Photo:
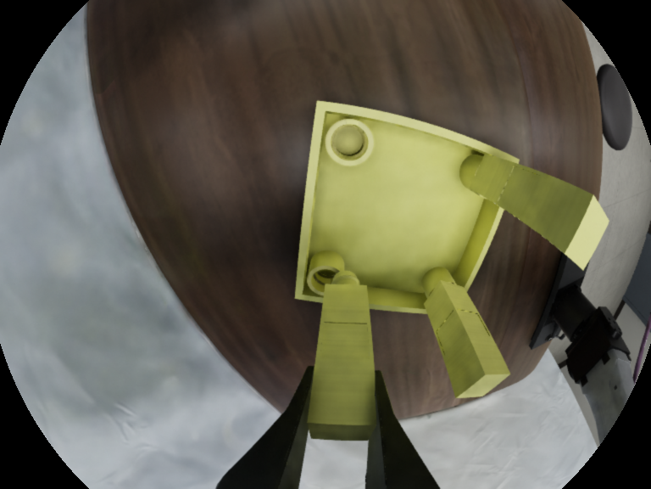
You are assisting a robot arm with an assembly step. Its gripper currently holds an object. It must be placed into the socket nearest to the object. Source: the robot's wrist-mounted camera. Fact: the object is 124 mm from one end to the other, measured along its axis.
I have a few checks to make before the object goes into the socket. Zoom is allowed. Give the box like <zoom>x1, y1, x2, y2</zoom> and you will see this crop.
<zoom>300, 250, 420, 370</zoom>
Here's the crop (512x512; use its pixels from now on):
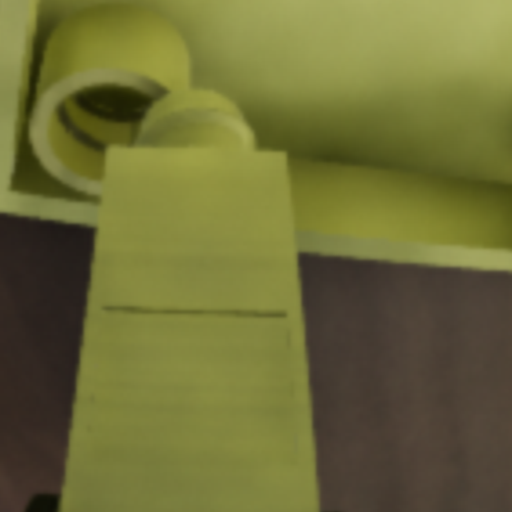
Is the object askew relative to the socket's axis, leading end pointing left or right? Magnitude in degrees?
right, 1.0°
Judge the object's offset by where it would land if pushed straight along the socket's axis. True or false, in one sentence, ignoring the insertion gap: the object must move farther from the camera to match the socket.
True, it must move farther from the camera.
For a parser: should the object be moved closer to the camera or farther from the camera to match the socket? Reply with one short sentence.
It should be moved farther from the camera.
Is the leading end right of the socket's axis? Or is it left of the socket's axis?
right
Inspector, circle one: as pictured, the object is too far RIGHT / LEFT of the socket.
Right
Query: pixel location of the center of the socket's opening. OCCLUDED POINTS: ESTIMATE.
(109, 135)
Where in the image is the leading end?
(193, 129)
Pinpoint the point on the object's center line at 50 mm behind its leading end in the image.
(190, 318)
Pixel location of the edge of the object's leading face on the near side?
(196, 86)
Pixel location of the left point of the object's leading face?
(140, 127)
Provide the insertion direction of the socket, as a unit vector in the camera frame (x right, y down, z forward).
[0.06, -0.47, 0.88]
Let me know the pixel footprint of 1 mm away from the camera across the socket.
4.0
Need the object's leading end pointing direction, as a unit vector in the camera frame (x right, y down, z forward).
[0.08, -0.47, 0.88]
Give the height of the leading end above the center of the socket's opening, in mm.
0.7 mm
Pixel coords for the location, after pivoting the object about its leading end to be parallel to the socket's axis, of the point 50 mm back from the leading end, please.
(195, 318)
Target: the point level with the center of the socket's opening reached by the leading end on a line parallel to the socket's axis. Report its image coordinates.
(193, 127)
